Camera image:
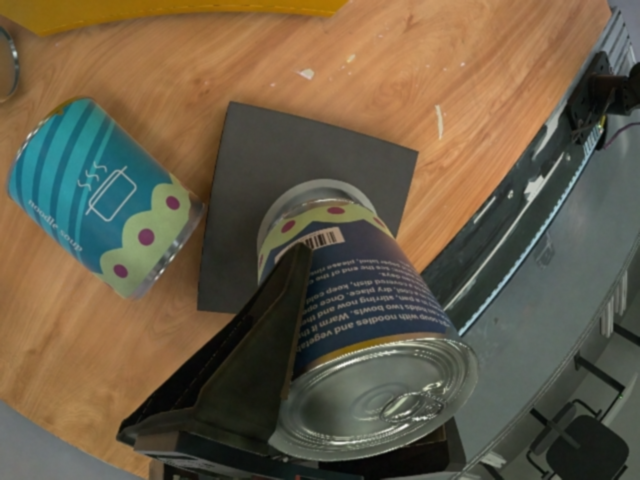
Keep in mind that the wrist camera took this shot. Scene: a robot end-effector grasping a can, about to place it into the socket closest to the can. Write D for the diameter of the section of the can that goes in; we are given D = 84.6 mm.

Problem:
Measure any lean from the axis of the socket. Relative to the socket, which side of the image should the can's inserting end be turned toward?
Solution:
Left
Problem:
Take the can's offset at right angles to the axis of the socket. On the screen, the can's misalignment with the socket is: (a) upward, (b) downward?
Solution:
(a) upward
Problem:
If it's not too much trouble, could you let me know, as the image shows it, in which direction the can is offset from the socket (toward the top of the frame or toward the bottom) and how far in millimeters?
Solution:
Toward the top of the frame, 4 mm
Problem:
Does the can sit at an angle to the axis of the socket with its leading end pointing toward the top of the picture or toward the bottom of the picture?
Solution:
Up
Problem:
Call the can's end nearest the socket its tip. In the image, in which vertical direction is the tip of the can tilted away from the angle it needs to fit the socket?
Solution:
Up
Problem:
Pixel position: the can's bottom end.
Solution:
(326, 258)
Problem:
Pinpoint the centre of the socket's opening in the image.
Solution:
(322, 244)
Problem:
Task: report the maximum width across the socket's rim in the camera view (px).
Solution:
114
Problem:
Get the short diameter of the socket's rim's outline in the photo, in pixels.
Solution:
103
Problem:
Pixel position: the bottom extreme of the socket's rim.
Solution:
(322, 295)
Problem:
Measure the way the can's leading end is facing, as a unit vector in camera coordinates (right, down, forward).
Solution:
[-0.16, -0.49, 0.86]
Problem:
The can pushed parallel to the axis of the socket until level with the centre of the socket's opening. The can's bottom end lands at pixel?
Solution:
(309, 241)
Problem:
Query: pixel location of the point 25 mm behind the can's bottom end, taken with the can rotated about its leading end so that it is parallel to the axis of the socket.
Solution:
(341, 274)
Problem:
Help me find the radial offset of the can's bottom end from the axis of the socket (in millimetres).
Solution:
10
